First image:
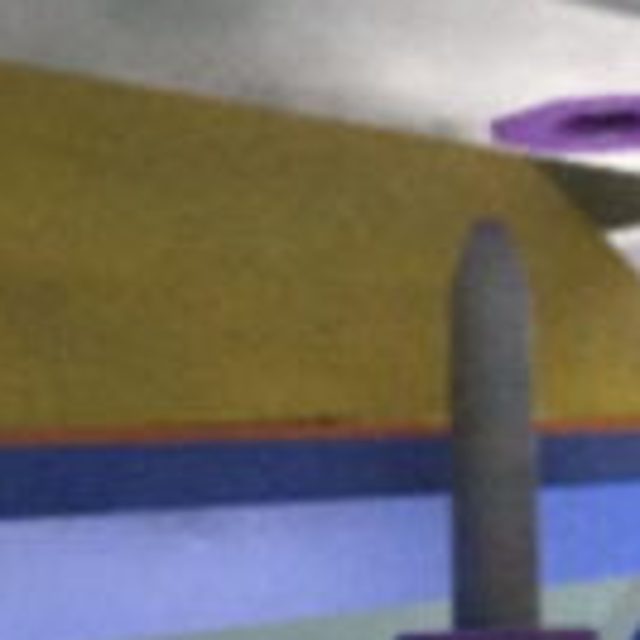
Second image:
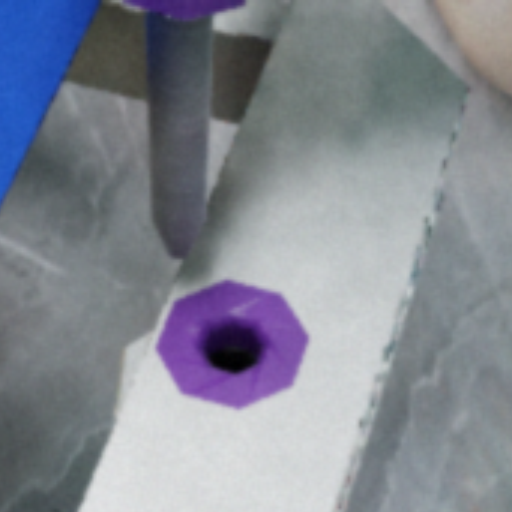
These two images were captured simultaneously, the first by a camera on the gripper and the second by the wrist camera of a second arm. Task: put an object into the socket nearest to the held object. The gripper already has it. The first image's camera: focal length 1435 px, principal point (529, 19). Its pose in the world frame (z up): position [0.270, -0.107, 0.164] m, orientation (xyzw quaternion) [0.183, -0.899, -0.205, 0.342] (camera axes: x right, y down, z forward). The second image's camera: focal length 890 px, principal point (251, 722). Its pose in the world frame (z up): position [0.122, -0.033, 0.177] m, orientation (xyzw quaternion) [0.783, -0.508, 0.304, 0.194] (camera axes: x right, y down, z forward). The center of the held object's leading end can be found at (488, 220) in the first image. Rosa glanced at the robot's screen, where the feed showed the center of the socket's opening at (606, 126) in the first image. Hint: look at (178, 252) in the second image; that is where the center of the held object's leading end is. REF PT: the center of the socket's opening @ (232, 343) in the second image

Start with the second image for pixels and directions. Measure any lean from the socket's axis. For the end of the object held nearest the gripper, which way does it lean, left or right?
right
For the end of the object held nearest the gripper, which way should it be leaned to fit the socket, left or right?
left
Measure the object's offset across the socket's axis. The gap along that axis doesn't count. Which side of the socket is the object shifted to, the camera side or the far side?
The far side, 7.4 mm.
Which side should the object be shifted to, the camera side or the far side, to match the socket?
The camera side, 7.4 mm.
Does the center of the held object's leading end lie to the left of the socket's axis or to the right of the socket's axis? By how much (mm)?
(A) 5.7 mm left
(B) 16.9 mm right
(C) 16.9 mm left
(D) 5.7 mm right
A
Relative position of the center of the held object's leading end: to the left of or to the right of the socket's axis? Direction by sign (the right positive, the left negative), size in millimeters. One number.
-5.7
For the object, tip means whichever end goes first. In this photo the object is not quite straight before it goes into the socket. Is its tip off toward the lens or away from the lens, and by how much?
Toward the lens, 4°
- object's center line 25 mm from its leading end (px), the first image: (495, 579)
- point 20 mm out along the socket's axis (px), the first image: (628, 402)
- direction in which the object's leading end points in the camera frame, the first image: [-0.03, -0.91, 0.41]
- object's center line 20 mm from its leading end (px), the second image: (179, 69)
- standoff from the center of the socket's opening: 6.1 mm
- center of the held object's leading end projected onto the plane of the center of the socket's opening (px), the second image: (181, 293)
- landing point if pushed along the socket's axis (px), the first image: (483, 140)
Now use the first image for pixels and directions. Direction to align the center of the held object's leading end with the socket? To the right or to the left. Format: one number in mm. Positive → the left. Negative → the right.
-9.2
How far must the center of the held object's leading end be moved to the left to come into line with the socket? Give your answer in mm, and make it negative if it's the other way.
-9.2
